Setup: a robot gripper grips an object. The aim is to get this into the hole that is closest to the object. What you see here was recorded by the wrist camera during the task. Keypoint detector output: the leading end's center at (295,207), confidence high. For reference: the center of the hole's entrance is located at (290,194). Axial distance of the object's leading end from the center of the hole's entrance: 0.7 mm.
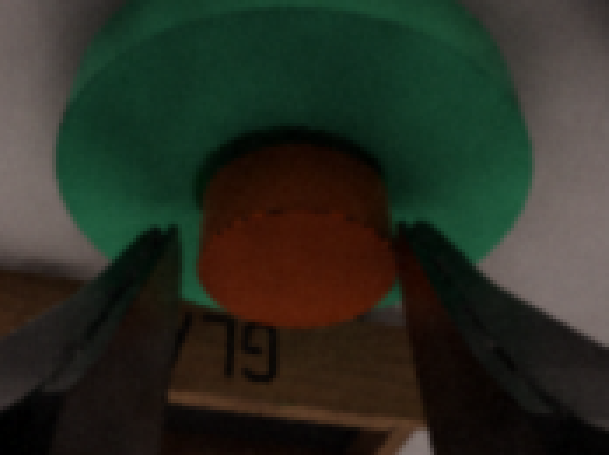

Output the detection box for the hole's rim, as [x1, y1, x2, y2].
[193, 127, 388, 251]
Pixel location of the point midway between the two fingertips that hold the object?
(294,207)
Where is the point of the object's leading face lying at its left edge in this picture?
(203,207)
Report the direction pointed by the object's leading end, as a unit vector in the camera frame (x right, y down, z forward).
[0.02, -0.64, 0.77]
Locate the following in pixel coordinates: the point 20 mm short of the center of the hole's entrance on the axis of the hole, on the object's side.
(290,286)
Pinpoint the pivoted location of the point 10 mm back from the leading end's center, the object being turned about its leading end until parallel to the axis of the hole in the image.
(296,251)
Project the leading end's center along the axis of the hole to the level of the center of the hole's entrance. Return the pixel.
(295,204)
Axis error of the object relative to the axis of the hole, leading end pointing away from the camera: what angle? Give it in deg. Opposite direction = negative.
1.0
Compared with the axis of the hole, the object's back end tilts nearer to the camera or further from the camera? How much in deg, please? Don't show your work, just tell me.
nearer, 1.0 degrees
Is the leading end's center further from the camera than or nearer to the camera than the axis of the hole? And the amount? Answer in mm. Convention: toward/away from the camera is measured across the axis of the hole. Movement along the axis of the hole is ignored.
further, 3 mm
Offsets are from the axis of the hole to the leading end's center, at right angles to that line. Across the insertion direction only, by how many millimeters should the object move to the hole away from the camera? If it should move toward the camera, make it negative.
-3 mm
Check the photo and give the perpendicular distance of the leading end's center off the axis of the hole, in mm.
3 mm
